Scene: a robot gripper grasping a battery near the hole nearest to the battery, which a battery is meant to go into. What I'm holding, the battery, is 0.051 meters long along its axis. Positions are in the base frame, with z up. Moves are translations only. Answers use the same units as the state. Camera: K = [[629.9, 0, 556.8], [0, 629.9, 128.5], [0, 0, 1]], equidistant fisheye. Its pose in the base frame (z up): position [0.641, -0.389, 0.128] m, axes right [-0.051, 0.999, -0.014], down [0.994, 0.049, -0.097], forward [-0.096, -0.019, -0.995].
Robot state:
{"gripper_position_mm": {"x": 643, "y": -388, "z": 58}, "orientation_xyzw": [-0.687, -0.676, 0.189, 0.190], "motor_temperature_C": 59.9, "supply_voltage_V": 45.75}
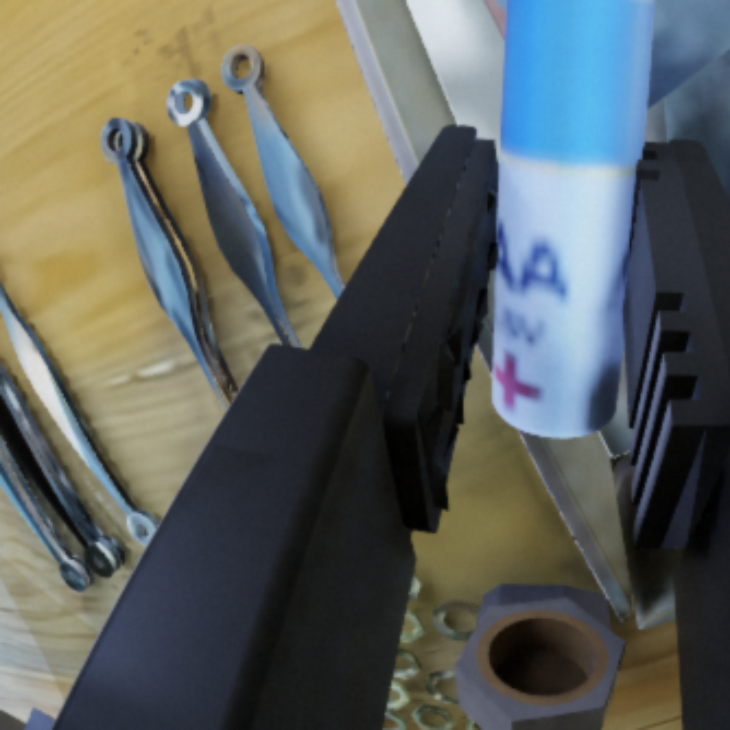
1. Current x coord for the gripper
643

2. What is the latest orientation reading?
[-0.687, -0.676, 0.189, 0.190]
